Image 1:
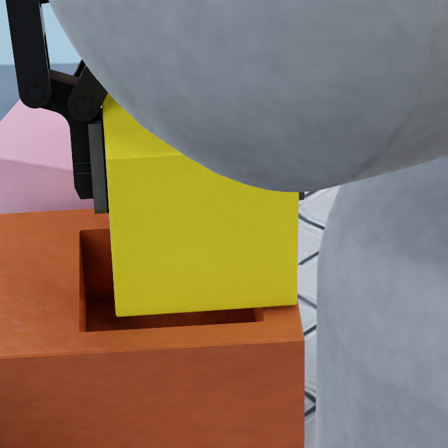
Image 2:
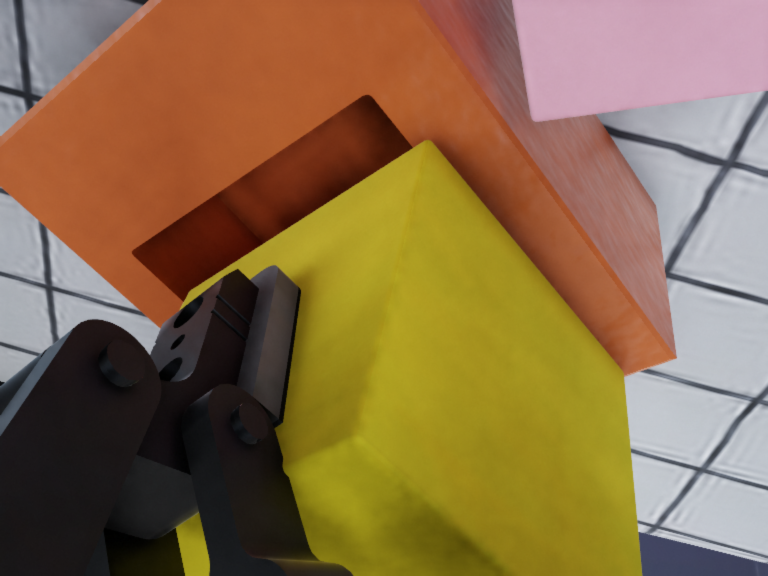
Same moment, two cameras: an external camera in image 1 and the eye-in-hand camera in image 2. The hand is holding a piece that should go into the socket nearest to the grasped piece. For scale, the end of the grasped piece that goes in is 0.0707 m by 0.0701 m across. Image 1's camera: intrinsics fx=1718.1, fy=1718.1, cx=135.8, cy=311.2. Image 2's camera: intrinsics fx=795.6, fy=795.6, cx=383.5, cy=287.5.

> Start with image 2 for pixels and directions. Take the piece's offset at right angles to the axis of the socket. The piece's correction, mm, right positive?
-13.9 mm
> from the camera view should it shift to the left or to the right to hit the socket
to the left
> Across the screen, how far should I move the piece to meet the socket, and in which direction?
13.9 mm to the left
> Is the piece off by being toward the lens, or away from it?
Away from the lens, 3.7 mm.
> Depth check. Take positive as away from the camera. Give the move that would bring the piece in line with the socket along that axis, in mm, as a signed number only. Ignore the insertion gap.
-3.7
